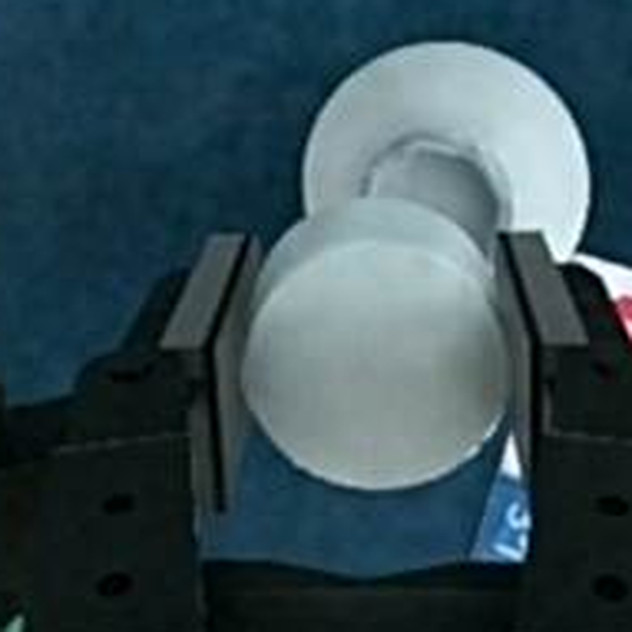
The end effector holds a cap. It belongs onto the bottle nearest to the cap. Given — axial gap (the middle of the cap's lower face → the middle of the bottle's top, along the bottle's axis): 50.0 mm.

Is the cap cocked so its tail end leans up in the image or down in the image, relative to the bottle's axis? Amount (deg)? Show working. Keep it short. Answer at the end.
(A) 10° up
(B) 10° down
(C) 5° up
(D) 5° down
Leading end at x=375, y=314
10 mm back along its center line: x=375, y=345
If it were straight, that would be at x=367, y=333
The difference has a component of 12.1 px down in the image
At about 7.26 px/mm, that's 12.1 / 7.26 = 1.7 mm
Its tail end leans asin(1.7 / 10) = 10° that way, so its leading end points up in the image
=> B

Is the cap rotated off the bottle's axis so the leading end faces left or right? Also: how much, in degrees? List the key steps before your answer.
Leading end at x=375, y=314
10 mm back along its center line: x=375, y=345
If it were straight, that would be at x=367, y=333
The difference has a component of 7.9 px right
At about 7.27 px/mm, that's 7.9 / 7.27 = 1.1 mm
Its tail end leans asin(1.1 / 10) = 6° that way, so its leading end points left
=> 6° left

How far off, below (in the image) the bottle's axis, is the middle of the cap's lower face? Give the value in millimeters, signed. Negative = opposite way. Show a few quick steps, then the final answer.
Leading end at x=375, y=314, bottle at x=431, y=217
Gap along the axis ≈ 50.0 mm
Pushed straight on, it lands at x=403, y=247
Its miss has a component of 31.4 px down in the image
Scale that way ≈ 5.12 px/mm
Offset = 31.4 / 5.12 = 6.1 mm
=> 6.1
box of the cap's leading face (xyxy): [253, 197, 499, 427]
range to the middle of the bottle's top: 20.1 cm
